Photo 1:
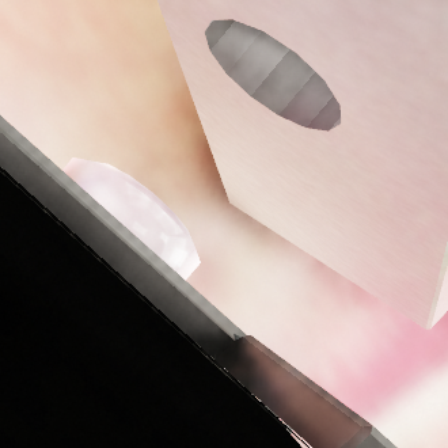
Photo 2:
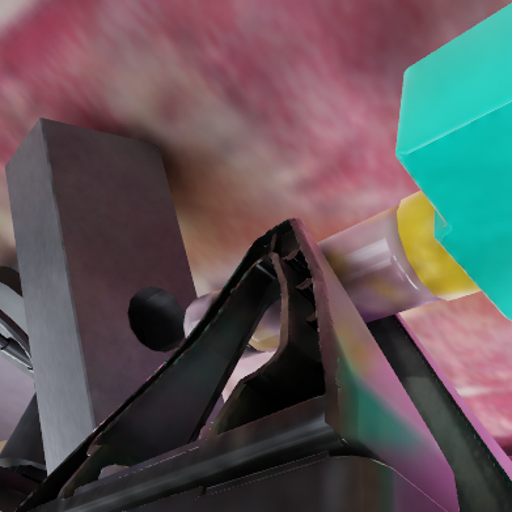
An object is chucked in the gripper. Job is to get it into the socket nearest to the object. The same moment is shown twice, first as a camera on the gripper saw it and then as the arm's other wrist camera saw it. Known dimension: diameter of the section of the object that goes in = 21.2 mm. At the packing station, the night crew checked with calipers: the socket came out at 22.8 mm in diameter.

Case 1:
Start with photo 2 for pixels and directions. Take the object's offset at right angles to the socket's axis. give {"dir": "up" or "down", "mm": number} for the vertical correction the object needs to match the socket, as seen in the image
{"dir": "up", "mm": 11.2}
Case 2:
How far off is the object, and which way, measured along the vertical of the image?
11.2 mm toward the bottom
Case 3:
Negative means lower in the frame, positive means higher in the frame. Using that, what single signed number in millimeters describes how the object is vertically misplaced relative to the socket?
-11.2 mm
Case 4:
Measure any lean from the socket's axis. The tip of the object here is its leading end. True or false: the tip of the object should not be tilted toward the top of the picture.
True
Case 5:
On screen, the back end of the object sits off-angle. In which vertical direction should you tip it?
Up
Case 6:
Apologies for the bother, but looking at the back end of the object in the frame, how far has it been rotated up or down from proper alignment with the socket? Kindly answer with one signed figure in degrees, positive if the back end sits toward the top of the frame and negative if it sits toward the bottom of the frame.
-3°
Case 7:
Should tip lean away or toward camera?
toward
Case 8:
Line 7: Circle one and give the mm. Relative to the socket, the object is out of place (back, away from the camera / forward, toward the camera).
Forward, toward the camera, 6.9 mm
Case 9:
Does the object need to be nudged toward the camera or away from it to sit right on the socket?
Away from it
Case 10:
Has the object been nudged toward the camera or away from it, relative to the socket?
Toward it
